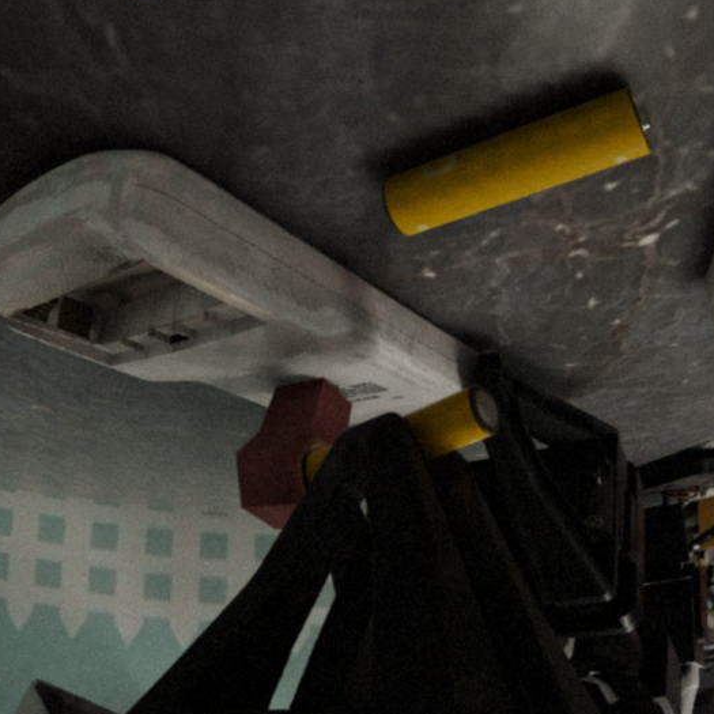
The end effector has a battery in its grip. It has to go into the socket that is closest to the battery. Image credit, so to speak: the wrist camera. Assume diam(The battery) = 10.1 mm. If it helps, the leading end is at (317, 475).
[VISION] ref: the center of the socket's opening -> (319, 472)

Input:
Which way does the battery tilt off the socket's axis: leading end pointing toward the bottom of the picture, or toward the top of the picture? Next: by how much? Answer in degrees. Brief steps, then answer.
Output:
Leading end at (317, 475)
30 mm back along its center line: (430, 432)
If it were straight, that would be at (440, 459)
The difference has a component of 28.9 px toward the top of the picture
At about 5.07 px/mm, that's 28.9 / 5.07 = 5.7 mm
Its tail end leans asin(5.7 / 30) = 11° that way, so its leading end points toward the bottom of the picture
Answer: down, 11°
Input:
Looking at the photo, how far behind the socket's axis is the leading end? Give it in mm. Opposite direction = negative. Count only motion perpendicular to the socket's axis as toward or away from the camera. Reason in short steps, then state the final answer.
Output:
Leading end at (317, 475), socket at (319, 472)
Gap along the axis ≈ 3.1 mm
Pushed straight in, it lands at (306, 476)
Its miss has a component of 13.9 px toward the viewer
Scale that way ≈ 2.72 px/mm
Offset = 13.9 / 2.72 = 5.1 mm
Answer: -5.1
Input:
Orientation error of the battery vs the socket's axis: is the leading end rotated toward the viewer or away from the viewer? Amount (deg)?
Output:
away, 3°
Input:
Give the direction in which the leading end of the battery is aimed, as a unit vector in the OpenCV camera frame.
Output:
[-0.78, 0.46, 0.43]
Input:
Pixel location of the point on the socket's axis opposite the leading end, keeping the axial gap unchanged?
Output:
(330, 471)
